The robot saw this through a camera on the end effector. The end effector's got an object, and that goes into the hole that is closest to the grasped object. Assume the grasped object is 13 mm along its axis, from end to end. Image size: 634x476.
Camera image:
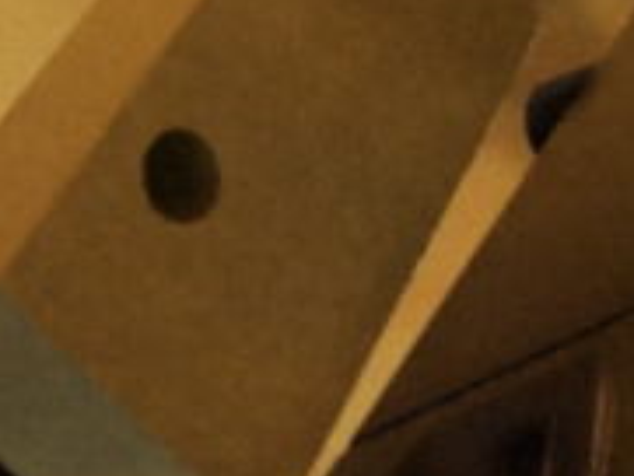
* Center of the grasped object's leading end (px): (555, 132)
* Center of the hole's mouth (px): (182, 175)
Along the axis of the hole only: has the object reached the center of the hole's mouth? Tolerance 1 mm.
No
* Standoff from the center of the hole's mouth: 0.0441 m
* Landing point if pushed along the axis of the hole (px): (157, 228)
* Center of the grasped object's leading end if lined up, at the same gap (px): (574, 74)
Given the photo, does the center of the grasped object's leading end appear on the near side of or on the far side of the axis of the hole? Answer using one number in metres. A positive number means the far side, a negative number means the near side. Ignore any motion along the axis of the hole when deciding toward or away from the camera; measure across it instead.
-0.0037
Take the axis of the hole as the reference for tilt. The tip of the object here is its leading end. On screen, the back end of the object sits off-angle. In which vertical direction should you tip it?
Down
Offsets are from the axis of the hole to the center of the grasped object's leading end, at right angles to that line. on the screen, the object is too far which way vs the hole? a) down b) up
a
